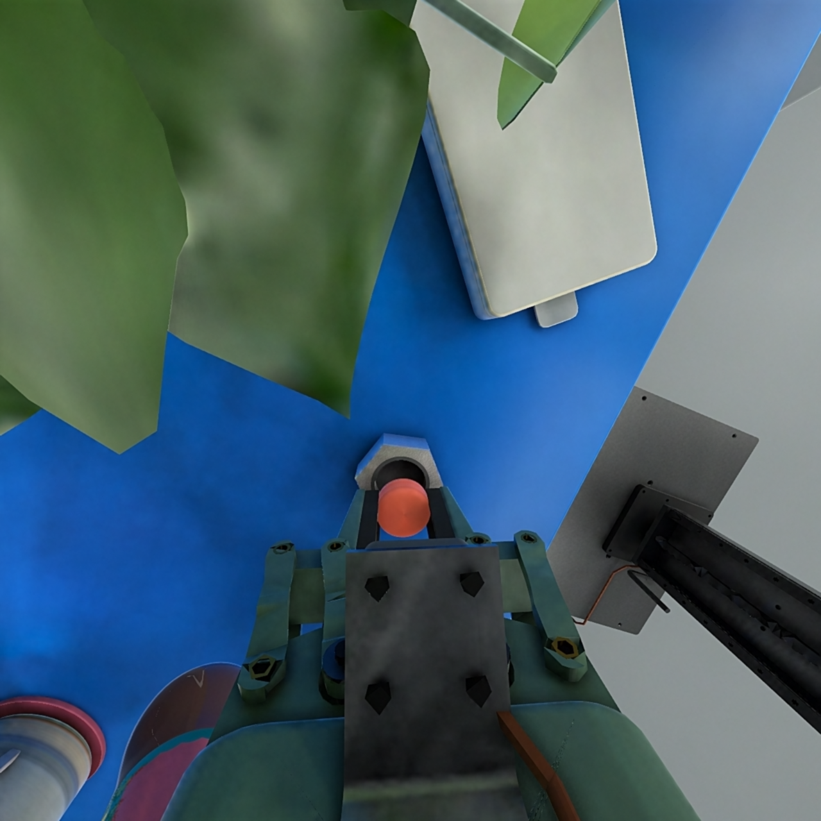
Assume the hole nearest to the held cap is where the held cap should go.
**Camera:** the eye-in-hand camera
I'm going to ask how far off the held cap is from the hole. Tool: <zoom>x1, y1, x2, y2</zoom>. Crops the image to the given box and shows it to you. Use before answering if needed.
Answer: <zoom>340, 450, 440, 550</zoom>
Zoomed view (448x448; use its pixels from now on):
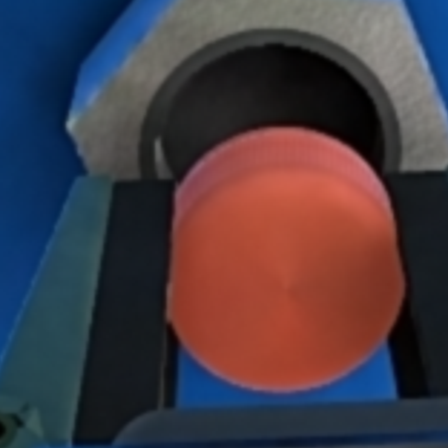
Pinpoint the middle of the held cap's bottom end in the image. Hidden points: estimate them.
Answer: (279, 227)
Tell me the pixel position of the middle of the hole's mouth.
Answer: (270, 153)
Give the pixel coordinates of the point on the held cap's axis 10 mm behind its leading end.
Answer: (283, 268)
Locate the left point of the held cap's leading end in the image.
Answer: (167, 238)
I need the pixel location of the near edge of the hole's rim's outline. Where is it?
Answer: (262, 44)
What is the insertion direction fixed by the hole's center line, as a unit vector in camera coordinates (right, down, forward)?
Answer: [-0.06, -0.22, 0.97]
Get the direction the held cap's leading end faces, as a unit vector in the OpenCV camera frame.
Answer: [-0.08, -0.20, 0.98]
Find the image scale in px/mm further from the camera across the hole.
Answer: 7.1
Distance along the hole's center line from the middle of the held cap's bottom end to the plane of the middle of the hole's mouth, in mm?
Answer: 11.3 mm
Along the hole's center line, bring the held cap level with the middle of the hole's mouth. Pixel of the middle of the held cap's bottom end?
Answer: (275, 185)
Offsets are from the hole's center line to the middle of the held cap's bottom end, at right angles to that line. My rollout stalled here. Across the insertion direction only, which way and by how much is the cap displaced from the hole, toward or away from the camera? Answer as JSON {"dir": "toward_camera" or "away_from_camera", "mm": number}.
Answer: {"dir": "away_from_camera", "mm": 4.5}
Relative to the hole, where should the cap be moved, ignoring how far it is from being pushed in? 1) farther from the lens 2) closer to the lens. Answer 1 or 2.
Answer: 2
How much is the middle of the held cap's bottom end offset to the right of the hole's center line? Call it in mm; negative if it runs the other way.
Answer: 0.3
